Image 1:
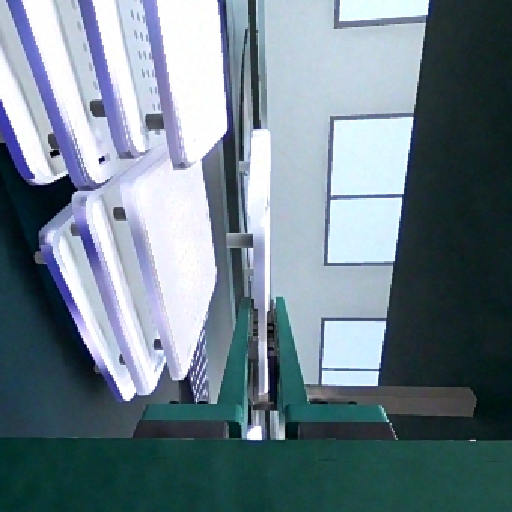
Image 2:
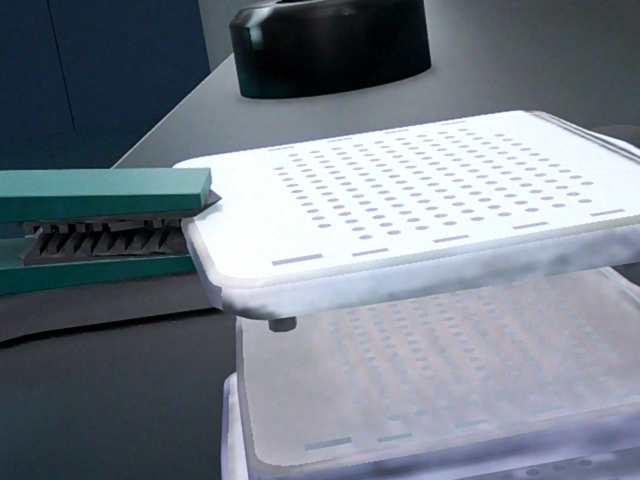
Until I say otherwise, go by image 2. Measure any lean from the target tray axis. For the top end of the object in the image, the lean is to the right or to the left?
right
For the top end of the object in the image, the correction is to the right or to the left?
left
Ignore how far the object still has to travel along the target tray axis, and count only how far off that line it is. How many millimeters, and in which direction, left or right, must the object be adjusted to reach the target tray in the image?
8.8 mm, right
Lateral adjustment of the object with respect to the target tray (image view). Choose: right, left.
Right
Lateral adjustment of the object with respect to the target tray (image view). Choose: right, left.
Right
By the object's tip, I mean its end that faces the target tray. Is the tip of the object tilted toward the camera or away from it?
away
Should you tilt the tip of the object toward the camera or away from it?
toward
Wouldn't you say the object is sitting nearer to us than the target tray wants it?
Yes
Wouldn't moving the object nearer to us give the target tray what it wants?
No
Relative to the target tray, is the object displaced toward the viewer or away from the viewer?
Toward the viewer
